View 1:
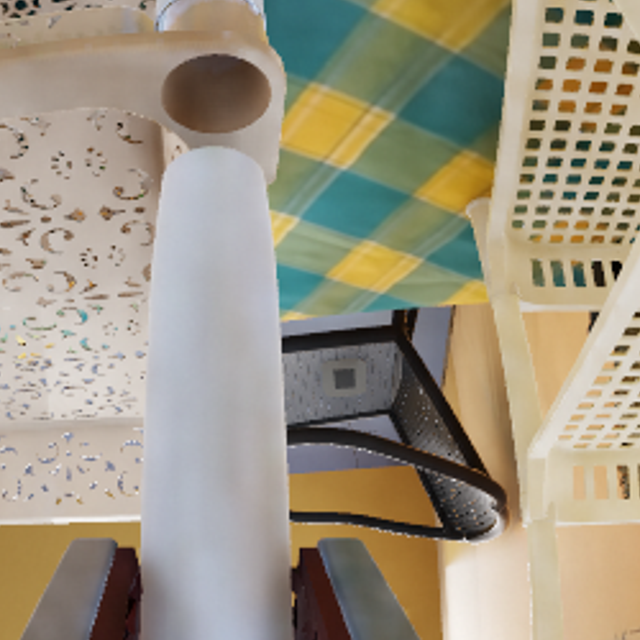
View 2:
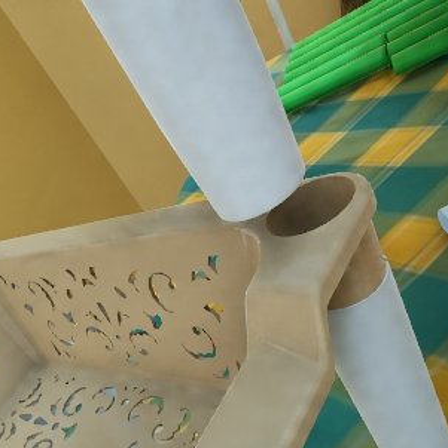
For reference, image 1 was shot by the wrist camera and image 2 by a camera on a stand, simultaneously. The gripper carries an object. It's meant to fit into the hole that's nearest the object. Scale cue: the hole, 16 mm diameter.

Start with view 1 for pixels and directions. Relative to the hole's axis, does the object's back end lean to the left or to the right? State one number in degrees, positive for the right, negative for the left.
0
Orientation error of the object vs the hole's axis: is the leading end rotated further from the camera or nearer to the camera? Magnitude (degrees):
1° further
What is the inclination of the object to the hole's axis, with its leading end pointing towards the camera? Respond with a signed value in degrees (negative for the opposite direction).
-1
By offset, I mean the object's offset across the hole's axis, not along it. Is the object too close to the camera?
No.
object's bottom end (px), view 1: (213,180)
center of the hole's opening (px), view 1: (215,95)
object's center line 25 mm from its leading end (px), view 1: (213,315)
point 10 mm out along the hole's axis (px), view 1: (216,138)
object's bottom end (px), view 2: (260,191)
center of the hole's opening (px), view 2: (308,206)
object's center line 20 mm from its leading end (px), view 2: (199,74)
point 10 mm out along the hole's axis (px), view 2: (286,158)
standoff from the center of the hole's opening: 1.02 cm
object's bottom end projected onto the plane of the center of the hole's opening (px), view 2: (286,239)
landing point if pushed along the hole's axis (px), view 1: (213,136)
